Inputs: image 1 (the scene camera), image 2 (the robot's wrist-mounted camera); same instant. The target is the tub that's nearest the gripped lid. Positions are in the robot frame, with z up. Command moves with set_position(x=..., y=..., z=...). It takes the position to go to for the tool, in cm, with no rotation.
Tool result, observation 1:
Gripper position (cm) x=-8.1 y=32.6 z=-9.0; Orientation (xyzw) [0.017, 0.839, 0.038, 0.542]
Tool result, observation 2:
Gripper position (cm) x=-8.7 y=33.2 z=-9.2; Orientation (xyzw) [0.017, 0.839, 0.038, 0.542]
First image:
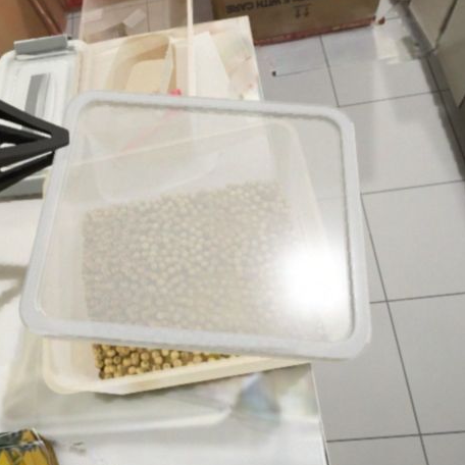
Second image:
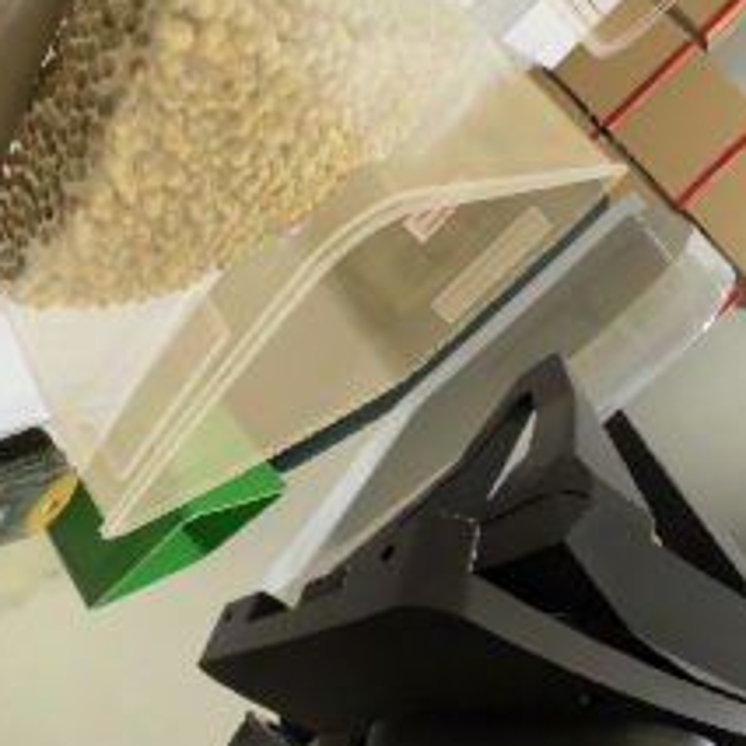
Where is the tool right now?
x=-8.7 y=33.2 z=-9.2
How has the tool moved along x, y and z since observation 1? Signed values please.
x=-0.6 y=0.6 z=-0.2
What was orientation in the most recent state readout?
[0.017, 0.839, 0.038, 0.542]
